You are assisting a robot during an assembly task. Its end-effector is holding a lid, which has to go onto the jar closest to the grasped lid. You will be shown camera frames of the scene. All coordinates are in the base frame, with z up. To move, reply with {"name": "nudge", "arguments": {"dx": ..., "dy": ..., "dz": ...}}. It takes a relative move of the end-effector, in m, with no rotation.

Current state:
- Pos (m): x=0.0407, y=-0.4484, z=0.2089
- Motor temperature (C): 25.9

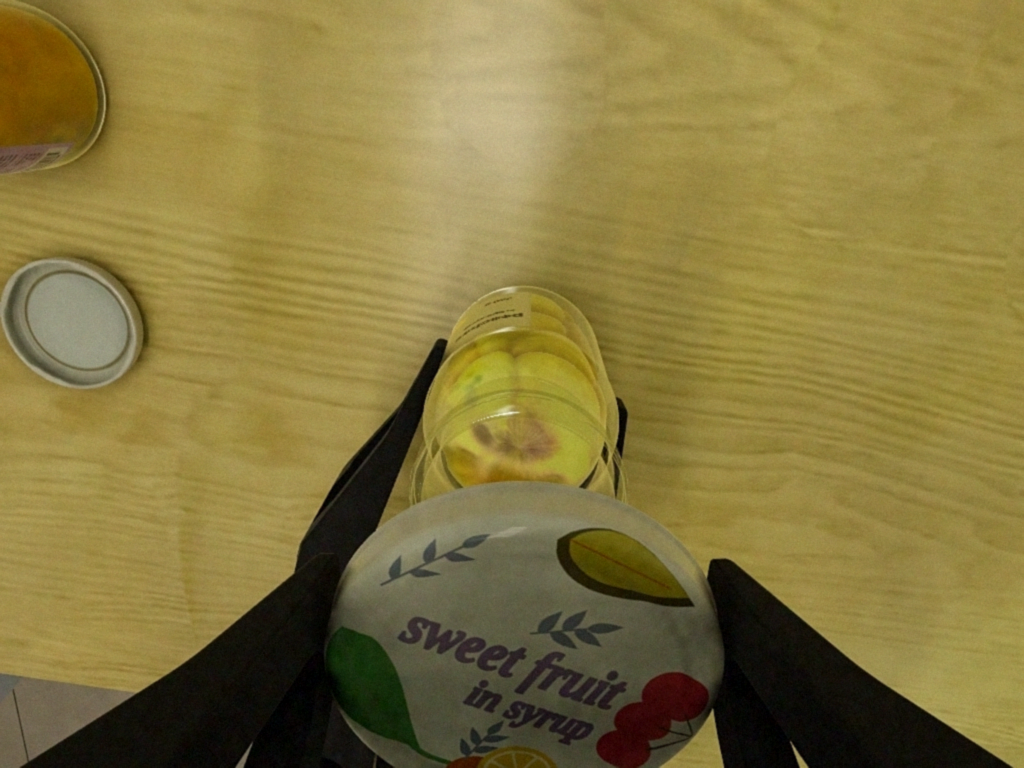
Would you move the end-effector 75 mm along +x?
{"name": "nudge", "arguments": {"dx": 0.0750, "dy": 0.0000, "dz": 0.0000}}

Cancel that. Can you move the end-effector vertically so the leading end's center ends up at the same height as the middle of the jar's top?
{"name": "nudge", "arguments": {"dx": 0.0000, "dy": 0.0000, "dz": -0.0632}}
